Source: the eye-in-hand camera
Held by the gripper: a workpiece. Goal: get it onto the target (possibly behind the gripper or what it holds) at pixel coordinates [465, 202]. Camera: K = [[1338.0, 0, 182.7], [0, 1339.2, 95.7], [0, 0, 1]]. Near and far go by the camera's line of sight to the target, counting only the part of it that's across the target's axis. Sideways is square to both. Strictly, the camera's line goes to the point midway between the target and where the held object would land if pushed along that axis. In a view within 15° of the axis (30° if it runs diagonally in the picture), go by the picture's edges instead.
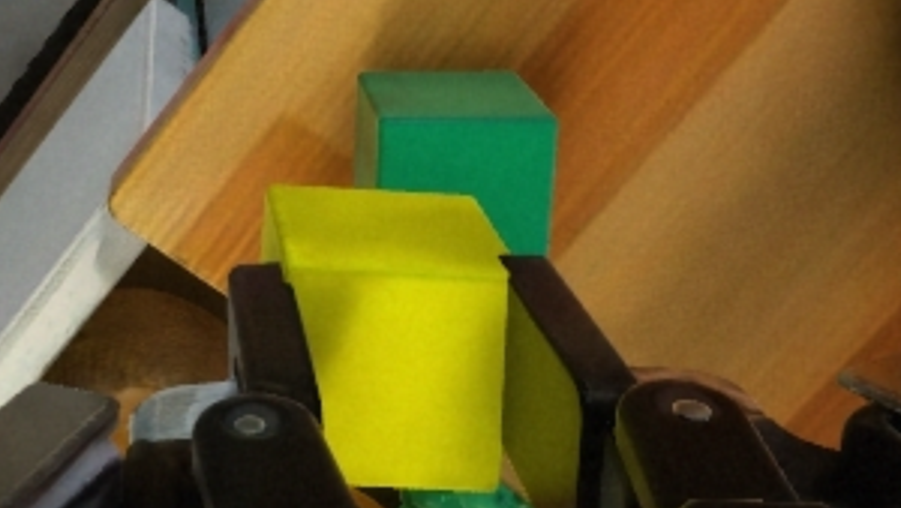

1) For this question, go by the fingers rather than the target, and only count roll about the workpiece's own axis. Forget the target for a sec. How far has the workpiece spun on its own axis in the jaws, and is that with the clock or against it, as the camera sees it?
5 degrees with the clock
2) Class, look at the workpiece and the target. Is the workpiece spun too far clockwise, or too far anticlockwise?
clockwise
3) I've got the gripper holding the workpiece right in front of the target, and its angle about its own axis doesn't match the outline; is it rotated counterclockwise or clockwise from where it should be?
It's rotated 4° clockwise from where it should be.
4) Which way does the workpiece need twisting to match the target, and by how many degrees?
Counterclockwise, 4°
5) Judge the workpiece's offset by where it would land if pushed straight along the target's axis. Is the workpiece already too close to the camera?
Yes
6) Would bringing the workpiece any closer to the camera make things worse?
Yes
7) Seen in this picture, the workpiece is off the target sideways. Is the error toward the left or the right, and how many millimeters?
Toward the left, 19.7 mm
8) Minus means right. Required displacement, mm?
-19.7 mm
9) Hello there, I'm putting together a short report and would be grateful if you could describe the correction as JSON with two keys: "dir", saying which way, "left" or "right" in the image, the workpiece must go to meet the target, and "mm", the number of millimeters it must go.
{"dir": "right", "mm": 19.7}
